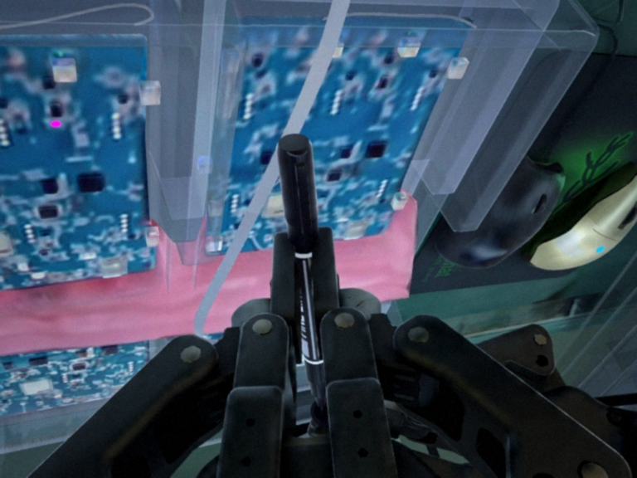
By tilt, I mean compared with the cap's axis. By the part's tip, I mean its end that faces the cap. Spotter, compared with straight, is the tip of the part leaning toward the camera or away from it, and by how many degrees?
Toward the camera, 14.1°
